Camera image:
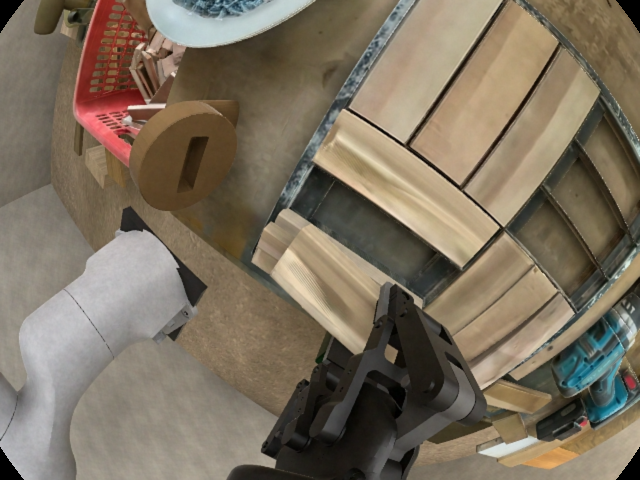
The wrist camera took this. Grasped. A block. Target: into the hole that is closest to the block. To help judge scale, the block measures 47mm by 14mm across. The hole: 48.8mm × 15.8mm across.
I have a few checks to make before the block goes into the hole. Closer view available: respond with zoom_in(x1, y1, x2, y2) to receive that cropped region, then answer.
zoom_in(100, 50, 420, 370)
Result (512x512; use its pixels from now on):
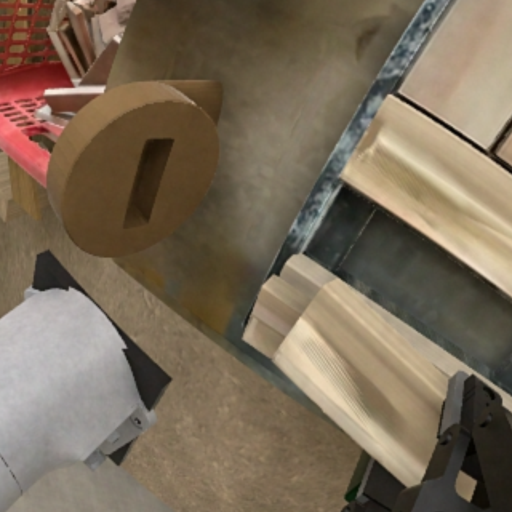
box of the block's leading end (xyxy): [269, 276, 339, 360]
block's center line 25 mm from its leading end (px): [345, 360]
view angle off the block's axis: 78°
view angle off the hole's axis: 46°
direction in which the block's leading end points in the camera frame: [-0.72, -0.67, 0.15]
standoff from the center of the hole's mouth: 92.9 mm
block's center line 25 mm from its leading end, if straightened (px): [344, 360]
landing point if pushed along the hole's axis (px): [181, 197]
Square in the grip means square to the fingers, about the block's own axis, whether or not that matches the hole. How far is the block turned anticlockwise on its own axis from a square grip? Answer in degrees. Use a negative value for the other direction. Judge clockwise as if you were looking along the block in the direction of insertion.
-2
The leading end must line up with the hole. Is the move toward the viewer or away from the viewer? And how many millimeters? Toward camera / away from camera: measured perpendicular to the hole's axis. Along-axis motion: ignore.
toward, 25.4 mm
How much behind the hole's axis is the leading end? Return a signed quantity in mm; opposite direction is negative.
25.4
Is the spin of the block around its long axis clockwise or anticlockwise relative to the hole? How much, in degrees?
clockwise, 4°
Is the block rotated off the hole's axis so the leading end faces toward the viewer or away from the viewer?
toward
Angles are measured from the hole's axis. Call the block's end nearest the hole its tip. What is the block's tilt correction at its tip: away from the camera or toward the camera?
The tip needs 4° away from the camera.
